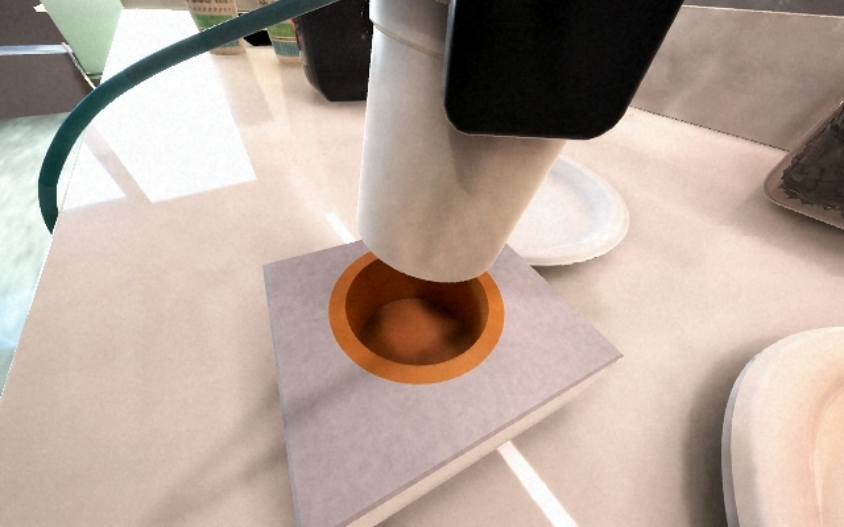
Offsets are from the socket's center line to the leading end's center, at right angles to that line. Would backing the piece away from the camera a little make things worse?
Yes
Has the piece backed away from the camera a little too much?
Yes
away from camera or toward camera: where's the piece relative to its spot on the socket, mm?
away from camera, 7.7 mm
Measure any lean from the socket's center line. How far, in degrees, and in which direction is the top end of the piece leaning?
11° to the right
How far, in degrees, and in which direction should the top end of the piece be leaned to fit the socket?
11° to the left
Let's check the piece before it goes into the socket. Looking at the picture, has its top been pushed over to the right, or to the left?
Right
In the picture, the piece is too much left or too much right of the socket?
Too much right
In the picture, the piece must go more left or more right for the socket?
More left
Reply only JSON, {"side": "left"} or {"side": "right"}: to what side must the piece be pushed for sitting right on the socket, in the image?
{"side": "left"}
